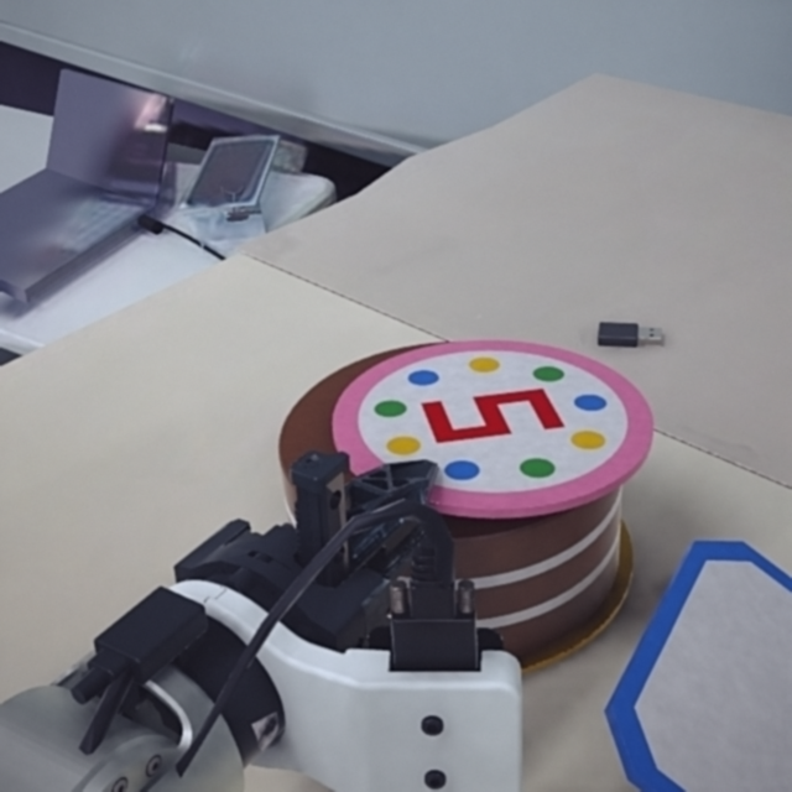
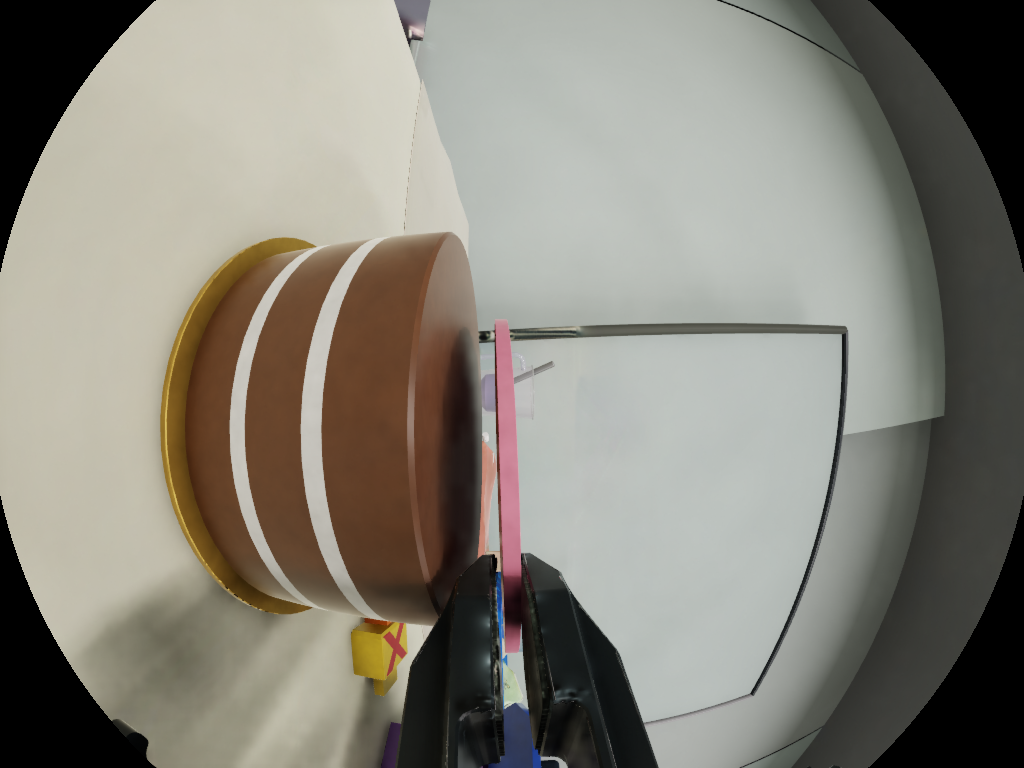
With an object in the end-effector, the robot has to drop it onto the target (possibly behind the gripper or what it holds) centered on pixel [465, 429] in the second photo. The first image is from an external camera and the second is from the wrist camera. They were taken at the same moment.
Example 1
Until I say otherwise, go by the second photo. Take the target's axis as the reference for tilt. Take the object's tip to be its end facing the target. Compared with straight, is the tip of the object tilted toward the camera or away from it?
The tip is tilted 3.2° toward the camera.
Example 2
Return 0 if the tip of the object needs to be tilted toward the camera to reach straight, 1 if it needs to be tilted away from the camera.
1
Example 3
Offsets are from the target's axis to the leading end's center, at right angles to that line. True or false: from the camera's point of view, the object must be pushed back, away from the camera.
False
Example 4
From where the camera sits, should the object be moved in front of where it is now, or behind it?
in front
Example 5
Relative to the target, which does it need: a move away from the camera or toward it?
toward
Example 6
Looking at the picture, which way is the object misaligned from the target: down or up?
Down
